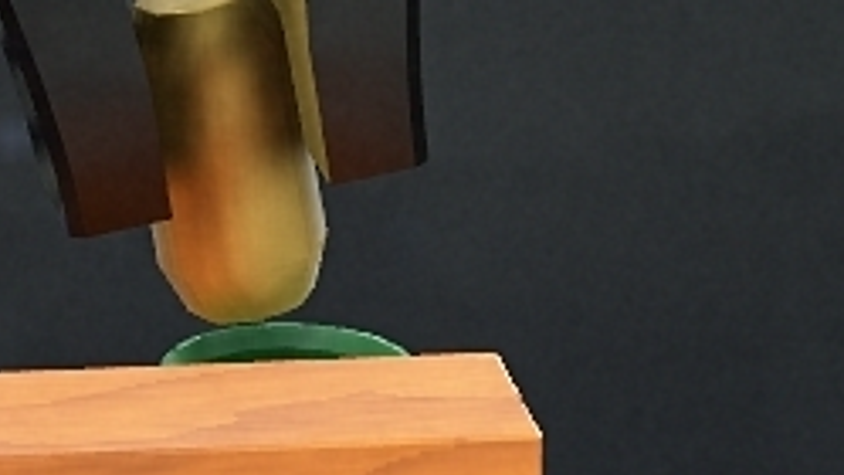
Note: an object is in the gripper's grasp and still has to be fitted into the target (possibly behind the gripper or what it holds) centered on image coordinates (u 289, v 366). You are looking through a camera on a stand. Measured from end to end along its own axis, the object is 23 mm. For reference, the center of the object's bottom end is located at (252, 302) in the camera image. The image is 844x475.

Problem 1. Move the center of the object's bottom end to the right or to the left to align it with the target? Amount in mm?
right, 3 mm
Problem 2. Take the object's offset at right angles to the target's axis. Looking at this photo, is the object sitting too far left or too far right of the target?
It's sitting too far left.
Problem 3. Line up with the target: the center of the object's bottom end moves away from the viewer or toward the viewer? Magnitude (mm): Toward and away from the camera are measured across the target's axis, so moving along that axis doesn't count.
toward, 4 mm
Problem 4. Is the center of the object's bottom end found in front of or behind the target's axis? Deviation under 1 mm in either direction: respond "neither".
behind
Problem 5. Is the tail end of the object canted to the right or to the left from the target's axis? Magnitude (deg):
left, 11°
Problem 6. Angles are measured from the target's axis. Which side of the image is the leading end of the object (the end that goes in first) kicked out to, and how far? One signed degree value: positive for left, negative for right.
-11°
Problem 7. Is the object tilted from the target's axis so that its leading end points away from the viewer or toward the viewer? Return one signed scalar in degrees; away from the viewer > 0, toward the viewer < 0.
1
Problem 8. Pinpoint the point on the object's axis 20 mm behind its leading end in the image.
(201, 32)
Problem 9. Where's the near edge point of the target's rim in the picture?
(289, 404)
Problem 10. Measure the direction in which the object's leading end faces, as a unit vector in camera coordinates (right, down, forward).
[0.18, 0.90, 0.40]
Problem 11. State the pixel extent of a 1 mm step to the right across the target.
14.4
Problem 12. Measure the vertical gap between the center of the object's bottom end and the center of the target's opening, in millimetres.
3 mm
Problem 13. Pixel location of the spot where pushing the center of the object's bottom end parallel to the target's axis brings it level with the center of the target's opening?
(252, 346)
